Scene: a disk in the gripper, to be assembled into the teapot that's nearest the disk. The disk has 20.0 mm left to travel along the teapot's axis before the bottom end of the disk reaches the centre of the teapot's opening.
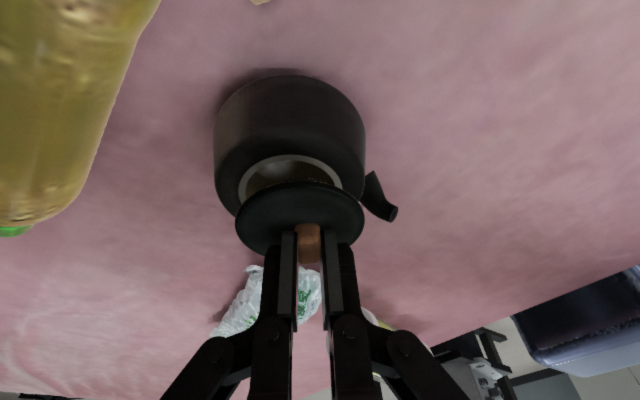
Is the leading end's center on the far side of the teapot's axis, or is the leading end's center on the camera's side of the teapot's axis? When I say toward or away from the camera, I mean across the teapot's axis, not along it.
Camera's side
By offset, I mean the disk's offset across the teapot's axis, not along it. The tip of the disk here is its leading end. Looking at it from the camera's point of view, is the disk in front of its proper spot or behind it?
front
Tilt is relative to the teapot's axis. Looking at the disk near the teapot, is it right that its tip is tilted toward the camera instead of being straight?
Yes
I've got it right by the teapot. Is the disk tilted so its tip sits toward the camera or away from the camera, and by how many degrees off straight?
Tip toward the camera, 3°
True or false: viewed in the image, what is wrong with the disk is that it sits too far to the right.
True
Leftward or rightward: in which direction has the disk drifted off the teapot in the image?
Rightward
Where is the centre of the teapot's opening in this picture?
[291, 195]
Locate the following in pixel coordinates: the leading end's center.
[300, 207]
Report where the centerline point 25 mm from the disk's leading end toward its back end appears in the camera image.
[301, 251]
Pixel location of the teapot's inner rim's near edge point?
[290, 160]
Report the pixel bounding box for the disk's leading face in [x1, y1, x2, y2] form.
[257, 177, 342, 232]
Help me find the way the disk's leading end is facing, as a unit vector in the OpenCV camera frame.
[-0.07, -0.76, 0.65]
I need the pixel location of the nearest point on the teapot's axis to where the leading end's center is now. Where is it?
[291, 223]
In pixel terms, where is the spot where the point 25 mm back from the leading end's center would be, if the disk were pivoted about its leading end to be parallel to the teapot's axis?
[301, 249]
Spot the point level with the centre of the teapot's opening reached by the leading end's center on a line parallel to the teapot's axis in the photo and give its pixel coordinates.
[299, 179]
